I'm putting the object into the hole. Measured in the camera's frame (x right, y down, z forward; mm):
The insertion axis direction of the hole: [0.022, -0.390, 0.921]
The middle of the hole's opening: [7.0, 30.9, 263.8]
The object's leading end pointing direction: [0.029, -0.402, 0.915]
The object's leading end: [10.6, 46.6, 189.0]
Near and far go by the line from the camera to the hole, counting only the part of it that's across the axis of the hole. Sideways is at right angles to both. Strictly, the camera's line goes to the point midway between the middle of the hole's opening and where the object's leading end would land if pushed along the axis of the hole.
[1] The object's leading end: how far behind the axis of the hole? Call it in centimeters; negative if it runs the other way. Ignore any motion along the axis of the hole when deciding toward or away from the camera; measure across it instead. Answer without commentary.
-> -1.45
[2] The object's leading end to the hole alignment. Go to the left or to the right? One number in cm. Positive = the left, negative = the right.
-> 0.58
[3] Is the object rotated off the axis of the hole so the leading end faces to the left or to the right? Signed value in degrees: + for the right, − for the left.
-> 0.4
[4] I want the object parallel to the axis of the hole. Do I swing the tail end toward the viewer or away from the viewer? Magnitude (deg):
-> Toward, 0.7°
